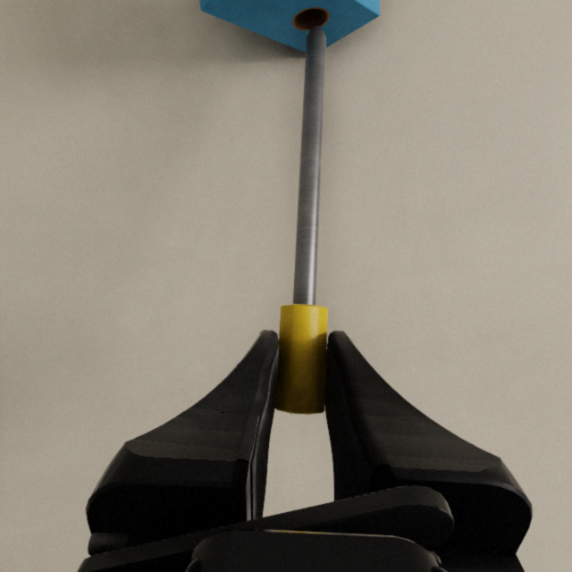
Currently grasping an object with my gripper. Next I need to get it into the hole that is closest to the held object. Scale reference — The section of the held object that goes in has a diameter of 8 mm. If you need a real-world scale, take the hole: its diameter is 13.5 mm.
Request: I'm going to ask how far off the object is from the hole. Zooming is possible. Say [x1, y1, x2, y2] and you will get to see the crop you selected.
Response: [240, 10, 370, 140]
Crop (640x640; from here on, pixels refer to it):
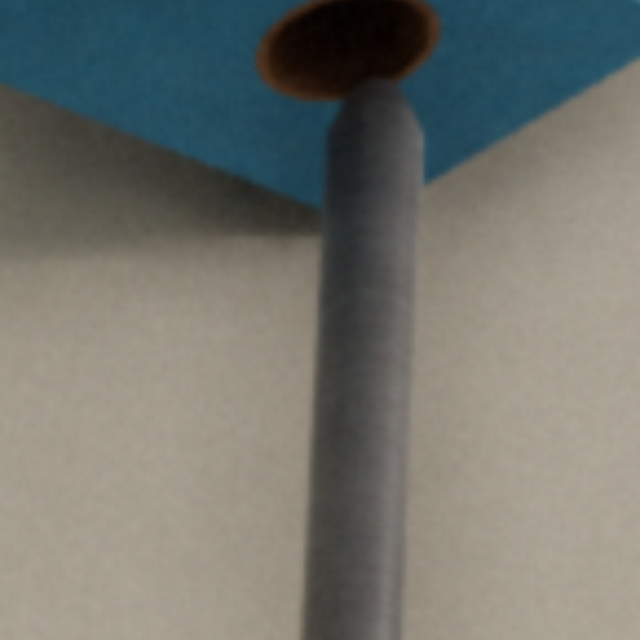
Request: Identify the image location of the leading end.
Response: (376, 102)
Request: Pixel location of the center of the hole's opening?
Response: (347, 47)
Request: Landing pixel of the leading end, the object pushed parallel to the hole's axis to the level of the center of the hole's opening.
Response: (370, 44)
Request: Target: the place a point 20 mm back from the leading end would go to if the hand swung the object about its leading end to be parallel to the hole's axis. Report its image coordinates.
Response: (401, 357)
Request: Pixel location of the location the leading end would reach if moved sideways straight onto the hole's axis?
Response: (353, 105)
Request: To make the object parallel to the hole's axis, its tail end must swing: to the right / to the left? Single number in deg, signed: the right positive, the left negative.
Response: 7
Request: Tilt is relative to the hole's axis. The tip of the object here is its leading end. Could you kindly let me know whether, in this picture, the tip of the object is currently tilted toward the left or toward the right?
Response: The tip is tilted toward the right.
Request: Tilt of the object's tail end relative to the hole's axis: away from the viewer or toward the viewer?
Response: toward
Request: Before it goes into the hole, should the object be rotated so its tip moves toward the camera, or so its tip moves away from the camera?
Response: It should be rotated so its tip moves toward the camera.
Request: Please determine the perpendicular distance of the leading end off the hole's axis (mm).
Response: 1.9
